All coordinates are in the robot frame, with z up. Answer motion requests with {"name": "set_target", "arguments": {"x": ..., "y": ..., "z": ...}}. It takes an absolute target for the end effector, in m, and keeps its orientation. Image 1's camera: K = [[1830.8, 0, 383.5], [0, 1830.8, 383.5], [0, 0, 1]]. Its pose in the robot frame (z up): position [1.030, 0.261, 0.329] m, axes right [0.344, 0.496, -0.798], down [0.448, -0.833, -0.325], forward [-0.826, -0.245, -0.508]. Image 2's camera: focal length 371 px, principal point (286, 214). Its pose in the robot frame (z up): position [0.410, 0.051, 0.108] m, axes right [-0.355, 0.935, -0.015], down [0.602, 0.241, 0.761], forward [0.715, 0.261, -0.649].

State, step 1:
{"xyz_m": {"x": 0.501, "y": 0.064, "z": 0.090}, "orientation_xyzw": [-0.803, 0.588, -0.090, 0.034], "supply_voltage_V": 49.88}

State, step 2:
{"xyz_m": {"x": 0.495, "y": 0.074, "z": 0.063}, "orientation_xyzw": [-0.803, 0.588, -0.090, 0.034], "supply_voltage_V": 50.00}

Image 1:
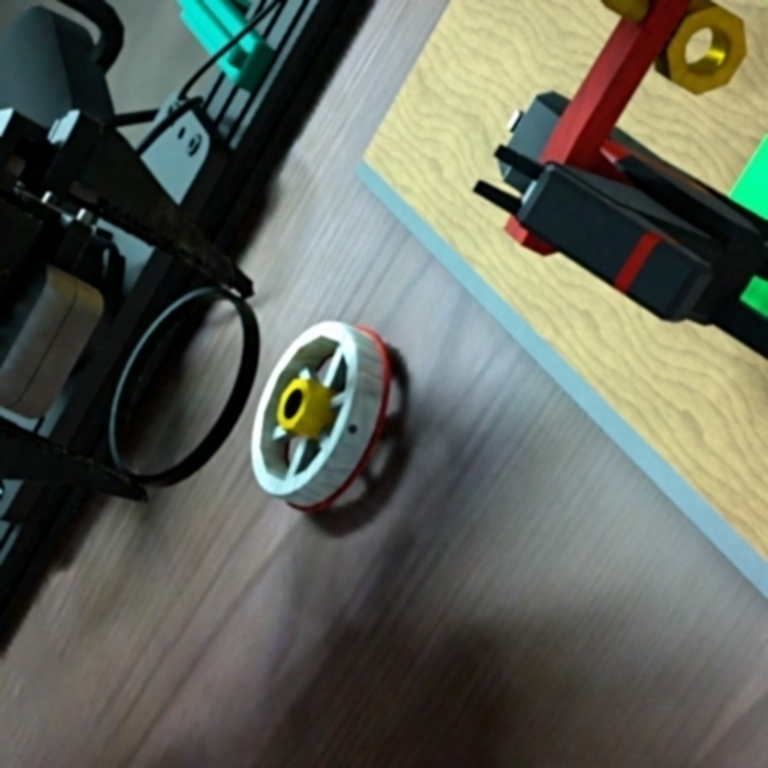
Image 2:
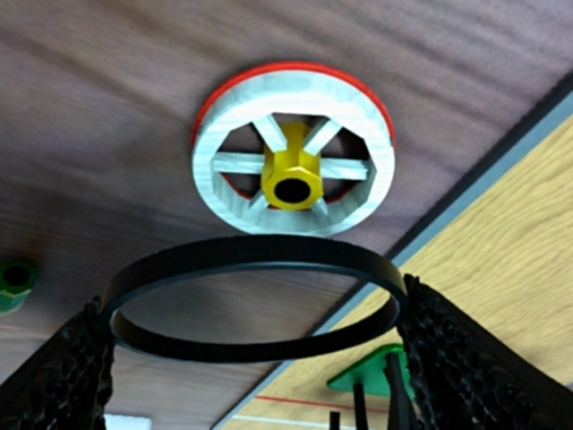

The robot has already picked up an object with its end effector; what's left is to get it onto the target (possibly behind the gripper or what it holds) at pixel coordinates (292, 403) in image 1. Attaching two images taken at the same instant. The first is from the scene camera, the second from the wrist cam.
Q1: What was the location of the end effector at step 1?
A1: {"x": 0.501, "y": 0.064, "z": 0.090}
